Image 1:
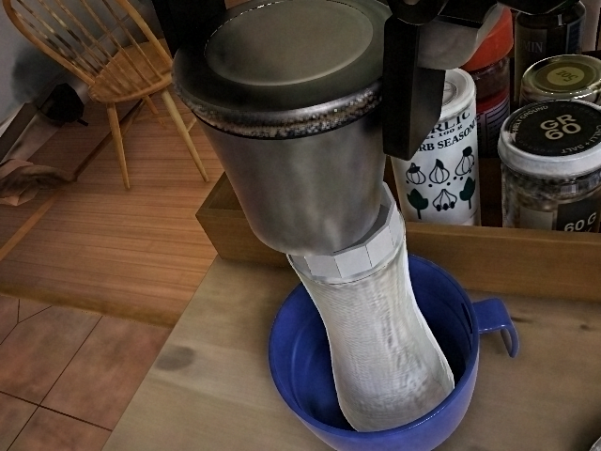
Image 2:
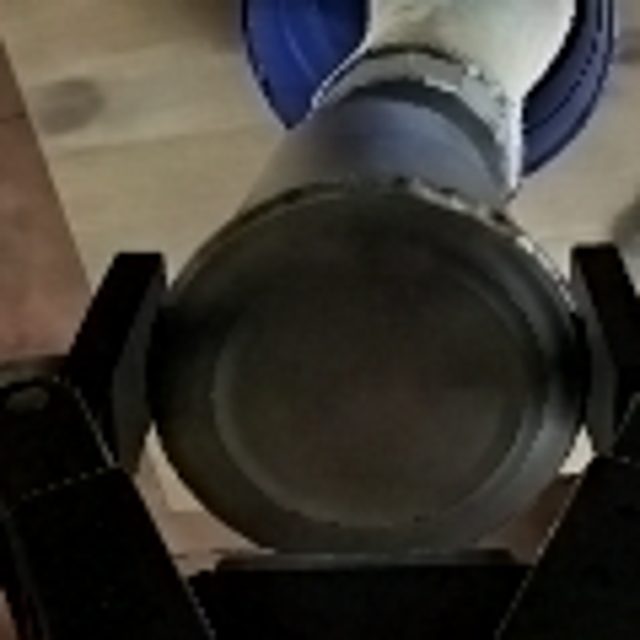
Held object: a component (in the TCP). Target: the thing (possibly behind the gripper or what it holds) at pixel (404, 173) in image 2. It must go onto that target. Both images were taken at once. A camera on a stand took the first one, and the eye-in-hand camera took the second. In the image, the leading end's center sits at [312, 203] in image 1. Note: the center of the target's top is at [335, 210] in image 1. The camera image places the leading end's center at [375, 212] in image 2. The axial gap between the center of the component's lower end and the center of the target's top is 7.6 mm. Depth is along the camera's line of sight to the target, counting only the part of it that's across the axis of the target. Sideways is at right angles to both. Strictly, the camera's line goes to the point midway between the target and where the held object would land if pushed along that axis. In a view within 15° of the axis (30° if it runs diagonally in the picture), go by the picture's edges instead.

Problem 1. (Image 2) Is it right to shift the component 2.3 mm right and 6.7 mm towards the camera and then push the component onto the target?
No. Tilt the component's rear end 9° left and 5° away from the camera, pivoting on its leading end. Then make that move, and guide it straight on.
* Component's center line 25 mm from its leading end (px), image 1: [304, 150]
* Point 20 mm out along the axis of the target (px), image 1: [322, 169]
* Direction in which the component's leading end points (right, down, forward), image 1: [0.12, 0.66, 0.74]
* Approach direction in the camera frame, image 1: [0.28, 0.68, 0.67]
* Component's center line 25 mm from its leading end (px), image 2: [374, 271]
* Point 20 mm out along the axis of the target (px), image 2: [386, 217]
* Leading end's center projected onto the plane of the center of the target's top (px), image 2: [382, 196]
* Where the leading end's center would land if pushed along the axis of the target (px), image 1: [318, 218]
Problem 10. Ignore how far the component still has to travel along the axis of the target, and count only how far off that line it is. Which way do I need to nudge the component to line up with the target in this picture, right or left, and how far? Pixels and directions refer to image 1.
Right, 7.1 mm
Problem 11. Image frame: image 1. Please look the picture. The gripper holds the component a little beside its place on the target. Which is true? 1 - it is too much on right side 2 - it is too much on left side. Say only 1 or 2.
2
